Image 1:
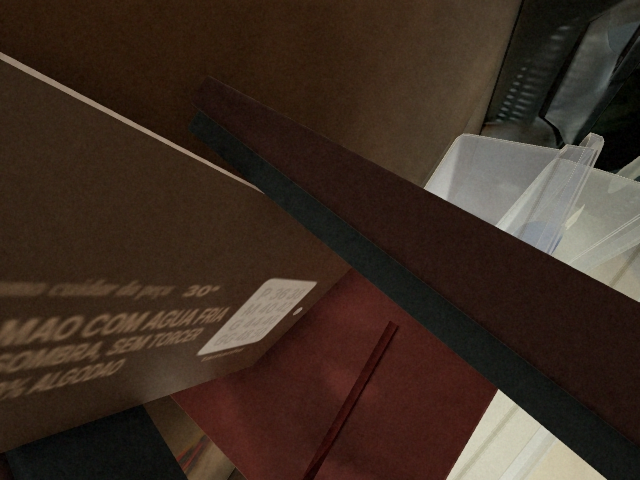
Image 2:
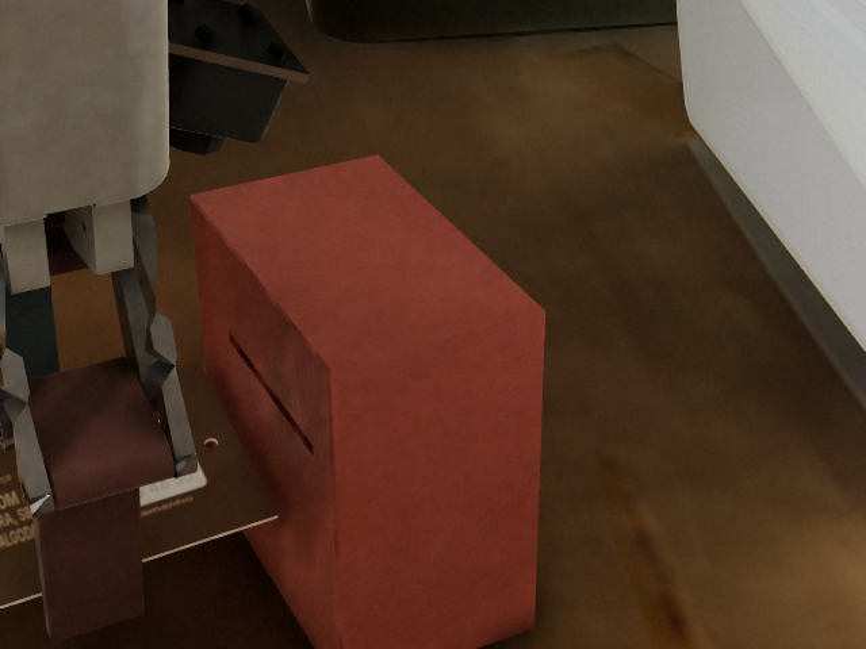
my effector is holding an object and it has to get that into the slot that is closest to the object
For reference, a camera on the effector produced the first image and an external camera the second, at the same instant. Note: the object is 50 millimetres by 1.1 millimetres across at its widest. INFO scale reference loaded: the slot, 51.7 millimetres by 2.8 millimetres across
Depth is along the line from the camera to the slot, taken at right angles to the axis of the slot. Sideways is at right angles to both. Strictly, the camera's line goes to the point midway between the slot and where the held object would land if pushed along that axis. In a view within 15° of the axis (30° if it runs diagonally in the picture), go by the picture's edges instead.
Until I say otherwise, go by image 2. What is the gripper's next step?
Twist the object 17° anticlockwise, as seen from its tail end. Move the object 8.4 mm toward the top of the picture and 26.6 mm nearer to the camera. Then guide it straight in.
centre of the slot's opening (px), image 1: (347, 407)
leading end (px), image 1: (307, 308)
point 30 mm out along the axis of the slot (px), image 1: (298, 461)
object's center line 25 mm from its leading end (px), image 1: (255, 313)
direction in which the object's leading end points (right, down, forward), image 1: [0.40, 0.15, 0.90]
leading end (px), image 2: (237, 437)
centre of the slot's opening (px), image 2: (269, 390)
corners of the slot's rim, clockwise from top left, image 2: (229, 331), (312, 445), (313, 456), (229, 341)
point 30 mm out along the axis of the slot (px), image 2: (140, 425)
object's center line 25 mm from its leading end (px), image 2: (136, 467)
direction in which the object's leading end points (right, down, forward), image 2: [0.89, -0.26, 0.38]
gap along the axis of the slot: 3.2 mm
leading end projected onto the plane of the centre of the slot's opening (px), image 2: (249, 433)
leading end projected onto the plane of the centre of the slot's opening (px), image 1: (311, 308)
